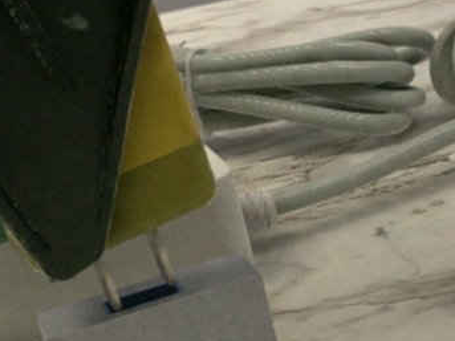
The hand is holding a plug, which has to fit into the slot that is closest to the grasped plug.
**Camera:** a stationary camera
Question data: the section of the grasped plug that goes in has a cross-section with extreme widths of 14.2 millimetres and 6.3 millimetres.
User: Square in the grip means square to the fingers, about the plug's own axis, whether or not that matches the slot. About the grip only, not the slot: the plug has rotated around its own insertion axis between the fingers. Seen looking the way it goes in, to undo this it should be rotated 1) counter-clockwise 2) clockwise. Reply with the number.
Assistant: 2

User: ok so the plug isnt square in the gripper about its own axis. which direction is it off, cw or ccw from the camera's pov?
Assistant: ccw

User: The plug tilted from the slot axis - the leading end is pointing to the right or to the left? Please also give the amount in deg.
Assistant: 5.2 degrees right

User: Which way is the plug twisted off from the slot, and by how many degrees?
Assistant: Counterclockwise, 6.8°

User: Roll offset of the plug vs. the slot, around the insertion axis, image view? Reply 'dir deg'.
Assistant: ccw 6.8

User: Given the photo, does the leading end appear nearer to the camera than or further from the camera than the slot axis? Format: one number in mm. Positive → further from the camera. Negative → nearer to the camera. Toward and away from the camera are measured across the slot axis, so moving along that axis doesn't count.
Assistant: -2.1

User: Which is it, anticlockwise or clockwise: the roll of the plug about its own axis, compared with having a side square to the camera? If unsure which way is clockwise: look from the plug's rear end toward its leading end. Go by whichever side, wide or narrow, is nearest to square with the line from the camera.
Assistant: Anticlockwise

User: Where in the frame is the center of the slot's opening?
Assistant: (142, 297)

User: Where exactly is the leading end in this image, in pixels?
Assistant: (143, 295)

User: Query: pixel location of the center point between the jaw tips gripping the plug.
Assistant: (97, 217)

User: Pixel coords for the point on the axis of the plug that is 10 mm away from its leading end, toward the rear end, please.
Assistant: (127, 253)

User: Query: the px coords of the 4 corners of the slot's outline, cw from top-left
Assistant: (104, 302), (173, 281), (180, 291), (110, 313)

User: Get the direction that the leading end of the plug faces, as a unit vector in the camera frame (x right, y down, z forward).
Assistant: [0.31, 0.88, 0.36]

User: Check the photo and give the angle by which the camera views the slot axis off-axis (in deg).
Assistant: 69.5

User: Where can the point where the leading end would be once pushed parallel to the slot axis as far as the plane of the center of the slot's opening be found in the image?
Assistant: (145, 300)

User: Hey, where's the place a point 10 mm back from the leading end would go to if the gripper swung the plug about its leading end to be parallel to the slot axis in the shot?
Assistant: (131, 252)
